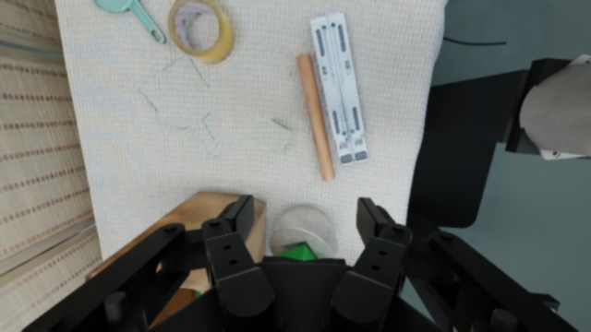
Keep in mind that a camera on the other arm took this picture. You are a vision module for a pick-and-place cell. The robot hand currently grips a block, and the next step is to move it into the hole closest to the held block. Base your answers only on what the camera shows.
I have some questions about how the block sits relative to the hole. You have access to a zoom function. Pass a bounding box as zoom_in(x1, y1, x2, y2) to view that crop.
zoom_in(240, 200, 340, 300)
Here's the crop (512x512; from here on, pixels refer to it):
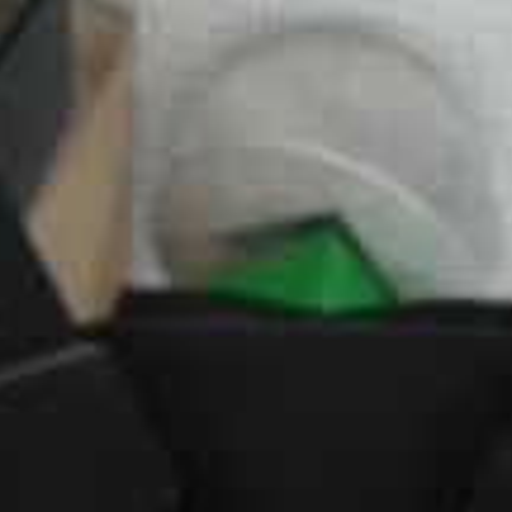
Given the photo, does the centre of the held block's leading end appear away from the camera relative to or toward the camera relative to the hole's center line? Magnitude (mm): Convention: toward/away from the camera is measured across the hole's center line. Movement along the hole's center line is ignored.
Hard to tell from this view: somewhere between 1 mm away and 13 mm away. I'd look again from closer, or from another side.
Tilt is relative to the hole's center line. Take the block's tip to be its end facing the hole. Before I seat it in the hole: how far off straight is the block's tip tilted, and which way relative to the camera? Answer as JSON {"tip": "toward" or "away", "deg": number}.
{"tip": "away", "deg": 5}
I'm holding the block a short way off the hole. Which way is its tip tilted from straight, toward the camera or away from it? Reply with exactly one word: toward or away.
away
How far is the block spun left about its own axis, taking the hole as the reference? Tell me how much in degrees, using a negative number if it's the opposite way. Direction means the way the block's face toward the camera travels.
2
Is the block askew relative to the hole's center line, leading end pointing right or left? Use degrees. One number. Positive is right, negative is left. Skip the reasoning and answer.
-10
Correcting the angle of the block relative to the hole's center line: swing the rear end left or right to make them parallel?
left
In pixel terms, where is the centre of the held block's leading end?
x=307, y=307
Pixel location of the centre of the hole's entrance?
x=313, y=281
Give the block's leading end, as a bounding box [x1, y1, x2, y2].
[197, 229, 418, 378]
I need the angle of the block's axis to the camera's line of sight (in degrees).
51 deg
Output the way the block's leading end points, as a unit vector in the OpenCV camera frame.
[0.16, -0.46, 0.87]
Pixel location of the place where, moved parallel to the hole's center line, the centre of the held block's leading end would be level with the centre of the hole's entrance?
x=315, y=287
